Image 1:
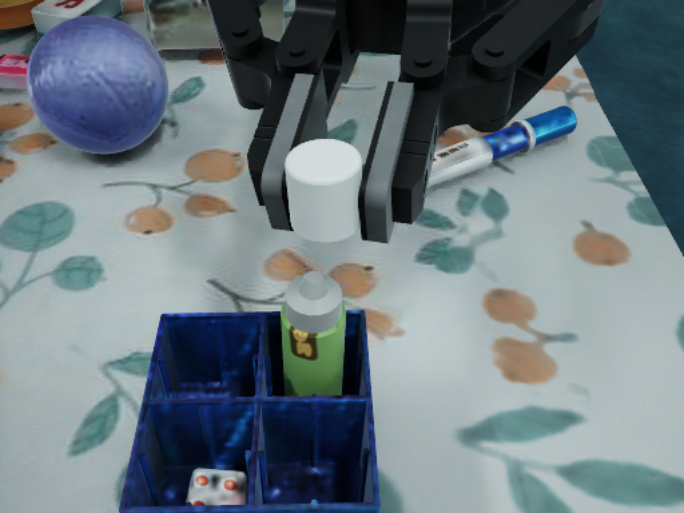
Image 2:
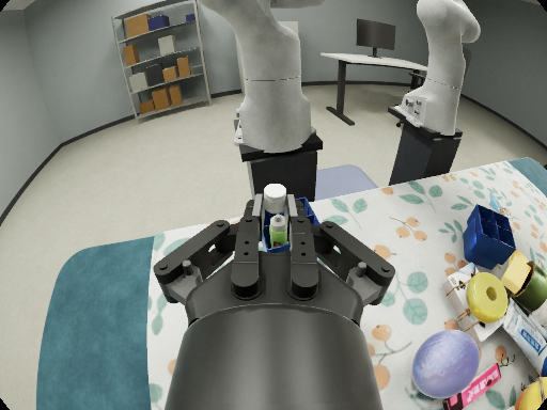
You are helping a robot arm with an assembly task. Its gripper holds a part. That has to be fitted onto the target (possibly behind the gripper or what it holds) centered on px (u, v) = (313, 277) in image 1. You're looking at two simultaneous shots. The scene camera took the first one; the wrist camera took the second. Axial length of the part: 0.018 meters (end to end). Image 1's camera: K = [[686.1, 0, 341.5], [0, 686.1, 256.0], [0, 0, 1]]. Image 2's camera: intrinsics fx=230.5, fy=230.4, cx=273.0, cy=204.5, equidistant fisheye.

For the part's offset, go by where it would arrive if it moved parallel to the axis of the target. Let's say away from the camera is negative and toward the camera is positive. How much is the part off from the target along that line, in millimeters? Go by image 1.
-4.3 mm
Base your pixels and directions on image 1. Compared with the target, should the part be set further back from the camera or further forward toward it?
Further forward
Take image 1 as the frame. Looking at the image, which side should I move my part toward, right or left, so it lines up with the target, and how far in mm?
Left, 3.1 mm
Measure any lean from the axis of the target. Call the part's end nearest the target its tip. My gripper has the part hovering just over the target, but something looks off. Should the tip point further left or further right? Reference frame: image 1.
Further left.
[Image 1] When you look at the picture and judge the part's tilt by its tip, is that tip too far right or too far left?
The tip is too far right.
